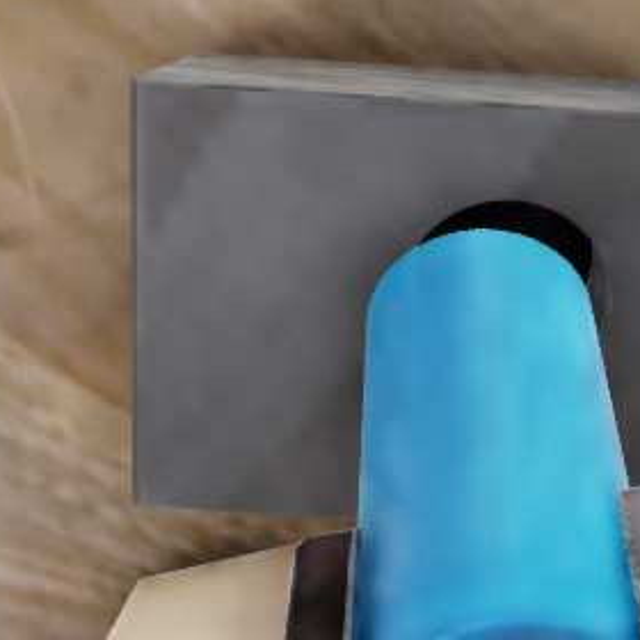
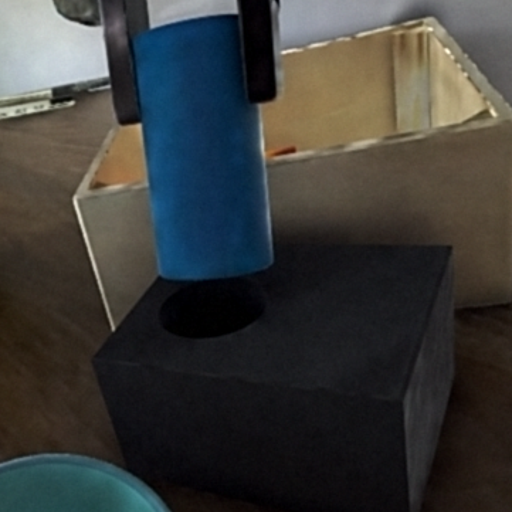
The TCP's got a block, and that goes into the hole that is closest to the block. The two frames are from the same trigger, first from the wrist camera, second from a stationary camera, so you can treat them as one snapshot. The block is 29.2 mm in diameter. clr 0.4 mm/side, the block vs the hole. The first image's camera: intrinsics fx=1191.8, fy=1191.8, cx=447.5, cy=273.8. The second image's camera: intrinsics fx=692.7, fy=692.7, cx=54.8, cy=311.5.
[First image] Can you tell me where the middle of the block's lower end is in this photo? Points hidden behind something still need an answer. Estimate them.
[479, 320]

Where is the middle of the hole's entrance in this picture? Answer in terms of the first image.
[505, 303]

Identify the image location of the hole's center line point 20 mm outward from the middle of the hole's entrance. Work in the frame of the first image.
[510, 349]

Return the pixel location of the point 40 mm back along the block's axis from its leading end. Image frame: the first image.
[498, 557]

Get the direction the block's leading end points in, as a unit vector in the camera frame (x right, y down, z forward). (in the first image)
[-0.03, -0.58, 0.81]

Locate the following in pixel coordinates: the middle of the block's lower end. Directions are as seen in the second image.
[215, 268]

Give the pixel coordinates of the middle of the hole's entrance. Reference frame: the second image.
[211, 306]

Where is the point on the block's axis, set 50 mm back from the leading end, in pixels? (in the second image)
[194, 70]

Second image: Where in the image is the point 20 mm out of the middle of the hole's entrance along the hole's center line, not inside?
[198, 242]

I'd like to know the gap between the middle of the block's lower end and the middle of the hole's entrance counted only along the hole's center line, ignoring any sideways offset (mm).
13.0 mm

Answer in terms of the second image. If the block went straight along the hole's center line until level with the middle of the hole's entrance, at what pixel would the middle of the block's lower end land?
[223, 309]

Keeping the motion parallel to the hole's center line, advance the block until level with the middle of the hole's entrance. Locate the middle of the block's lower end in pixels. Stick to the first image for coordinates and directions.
[478, 293]

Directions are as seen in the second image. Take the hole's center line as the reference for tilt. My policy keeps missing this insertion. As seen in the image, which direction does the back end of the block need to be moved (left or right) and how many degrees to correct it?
Left, 5.9 degrees

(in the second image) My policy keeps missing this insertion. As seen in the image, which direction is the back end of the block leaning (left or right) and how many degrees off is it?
Right, 5.9 degrees

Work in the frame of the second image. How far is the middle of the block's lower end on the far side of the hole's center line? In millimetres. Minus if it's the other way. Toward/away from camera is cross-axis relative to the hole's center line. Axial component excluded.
-3.0

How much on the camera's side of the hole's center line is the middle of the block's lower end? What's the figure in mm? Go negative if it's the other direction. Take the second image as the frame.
3.0

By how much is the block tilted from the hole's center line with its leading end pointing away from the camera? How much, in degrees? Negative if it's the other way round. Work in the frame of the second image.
-19.5

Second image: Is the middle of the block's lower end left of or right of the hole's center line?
Right

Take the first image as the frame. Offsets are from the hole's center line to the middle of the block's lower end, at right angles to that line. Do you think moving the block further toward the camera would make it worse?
Yes
